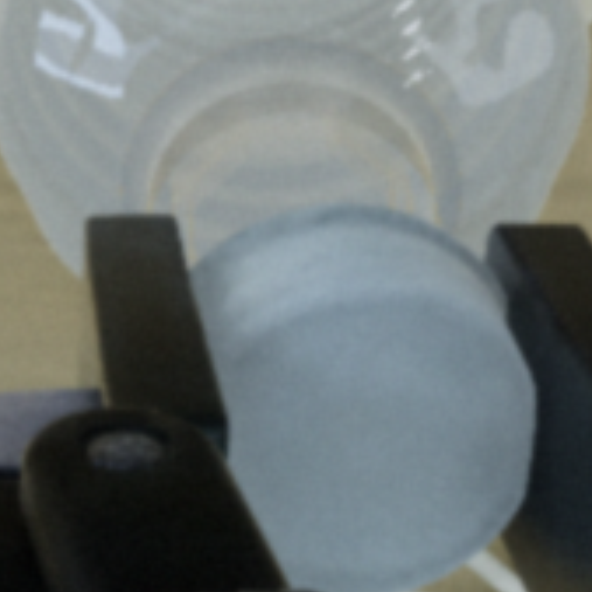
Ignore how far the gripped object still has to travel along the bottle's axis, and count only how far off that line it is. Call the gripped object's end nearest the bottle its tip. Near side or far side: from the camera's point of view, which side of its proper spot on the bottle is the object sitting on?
Far side
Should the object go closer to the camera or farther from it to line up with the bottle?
Closer
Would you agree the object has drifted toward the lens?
No
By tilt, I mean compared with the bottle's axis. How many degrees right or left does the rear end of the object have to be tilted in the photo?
7° left.
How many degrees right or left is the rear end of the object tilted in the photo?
7° right.
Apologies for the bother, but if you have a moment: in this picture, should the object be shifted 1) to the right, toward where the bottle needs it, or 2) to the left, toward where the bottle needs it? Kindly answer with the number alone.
2
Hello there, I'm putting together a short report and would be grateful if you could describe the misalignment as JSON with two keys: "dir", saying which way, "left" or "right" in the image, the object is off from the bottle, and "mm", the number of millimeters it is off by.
{"dir": "right", "mm": 2.2}
